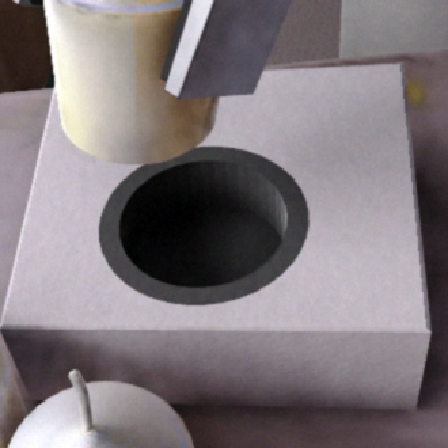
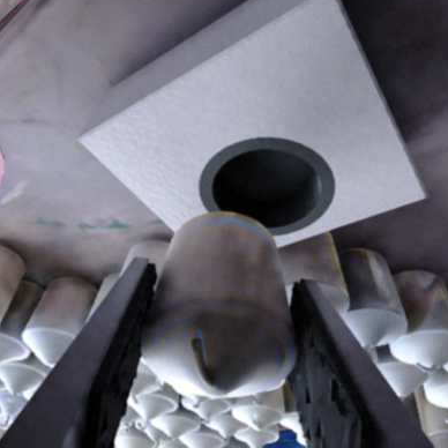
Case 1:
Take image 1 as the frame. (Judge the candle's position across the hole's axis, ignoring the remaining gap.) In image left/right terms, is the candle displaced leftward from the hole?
Yes

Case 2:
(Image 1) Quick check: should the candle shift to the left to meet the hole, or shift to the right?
It should shift to the right.

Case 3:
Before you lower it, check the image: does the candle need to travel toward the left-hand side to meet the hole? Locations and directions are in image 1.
No

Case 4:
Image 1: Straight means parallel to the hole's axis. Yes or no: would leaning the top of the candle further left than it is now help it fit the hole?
yes

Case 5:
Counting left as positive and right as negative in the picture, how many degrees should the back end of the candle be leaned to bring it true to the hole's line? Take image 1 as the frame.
7°

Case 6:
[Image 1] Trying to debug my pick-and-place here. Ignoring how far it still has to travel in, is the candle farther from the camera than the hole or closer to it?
Farther

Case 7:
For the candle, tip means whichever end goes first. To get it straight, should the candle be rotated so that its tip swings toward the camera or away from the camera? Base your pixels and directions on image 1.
Away from the camera
